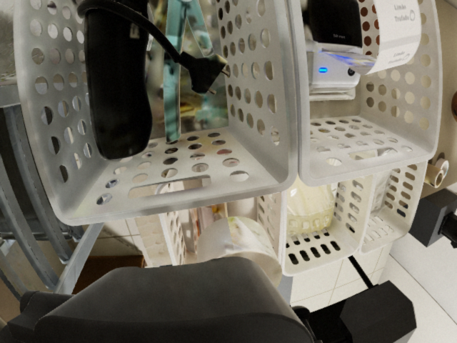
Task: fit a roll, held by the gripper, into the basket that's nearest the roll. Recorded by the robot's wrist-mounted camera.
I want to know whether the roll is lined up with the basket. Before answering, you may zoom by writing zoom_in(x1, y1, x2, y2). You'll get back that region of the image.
zoom_in(90, 63, 370, 343)
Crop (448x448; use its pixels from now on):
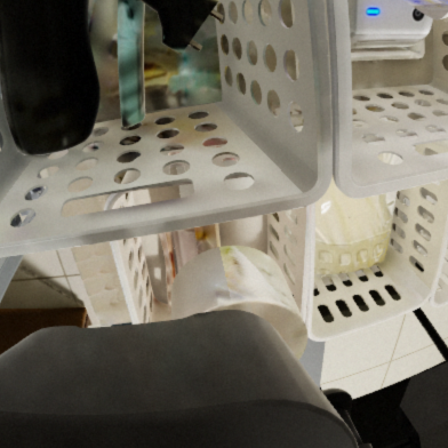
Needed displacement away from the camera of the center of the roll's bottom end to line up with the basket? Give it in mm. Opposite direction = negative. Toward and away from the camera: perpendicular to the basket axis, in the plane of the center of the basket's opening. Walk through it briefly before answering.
Leading end at [228, 293], basket at [220, 291]
Gap along the axis ≈ 35.3 mm
Pushed straight in, it lands at [218, 256]
Its miss has a component of 33.6 px closer to the camera
Scale that way ≈ 1.26 px/mm
Offset = 33.6 / 1.26 = 26.7 mm
Answer: 26.7
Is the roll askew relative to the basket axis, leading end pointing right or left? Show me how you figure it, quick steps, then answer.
Leading end at [228, 293]
10 mm back along its center line: [231, 306]
If it were straight, that would be at [232, 306]
The difference has a component of 0.8 px left
At about 2.0 px/mm, that's 0.8 / 2.0 = 0.4 mm
Its rear end leans asin(0.4 / 10) = 2° that way, so its leading end points right
Answer: right
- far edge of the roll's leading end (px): [238, 331]
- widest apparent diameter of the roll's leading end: 114 px
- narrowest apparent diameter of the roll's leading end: 86 px
